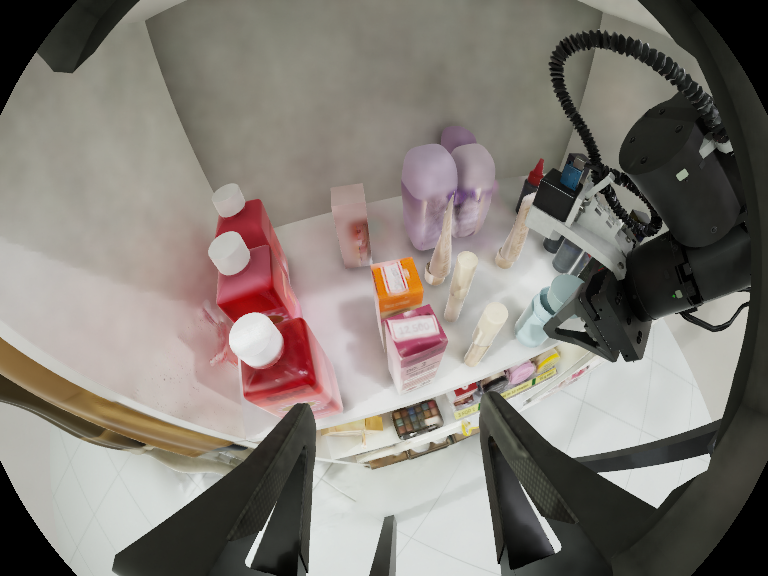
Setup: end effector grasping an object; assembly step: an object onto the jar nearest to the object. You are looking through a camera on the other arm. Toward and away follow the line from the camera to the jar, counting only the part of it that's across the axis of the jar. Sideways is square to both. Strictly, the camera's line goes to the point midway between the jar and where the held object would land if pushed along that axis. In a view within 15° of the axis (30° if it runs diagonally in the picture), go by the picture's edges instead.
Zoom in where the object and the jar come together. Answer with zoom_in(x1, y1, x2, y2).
zoom_in(510, 260, 610, 360)
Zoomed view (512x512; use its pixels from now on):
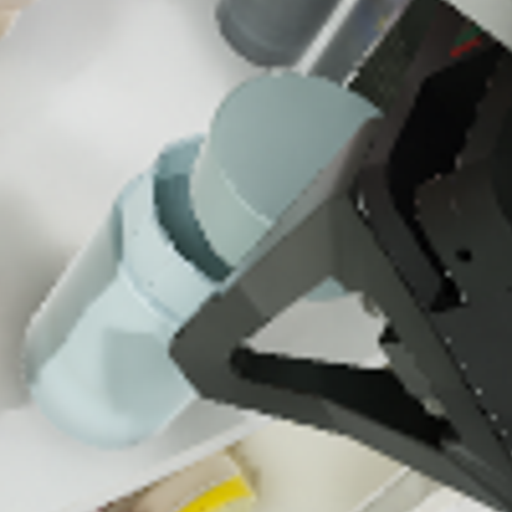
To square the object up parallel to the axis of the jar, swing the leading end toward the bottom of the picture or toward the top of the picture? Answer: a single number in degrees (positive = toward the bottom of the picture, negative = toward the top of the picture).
-9.8
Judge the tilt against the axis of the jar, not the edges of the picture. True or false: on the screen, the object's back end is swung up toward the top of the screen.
True
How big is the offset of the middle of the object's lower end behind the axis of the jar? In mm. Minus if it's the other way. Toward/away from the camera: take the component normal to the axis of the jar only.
+1.9
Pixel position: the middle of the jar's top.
(228, 211)
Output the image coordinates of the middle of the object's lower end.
(291, 211)
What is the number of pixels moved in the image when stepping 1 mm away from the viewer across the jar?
3.8
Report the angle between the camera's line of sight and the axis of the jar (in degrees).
42.8
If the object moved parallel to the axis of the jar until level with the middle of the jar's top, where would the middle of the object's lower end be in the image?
(269, 239)
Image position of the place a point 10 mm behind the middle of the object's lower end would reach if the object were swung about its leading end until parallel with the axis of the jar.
(315, 182)
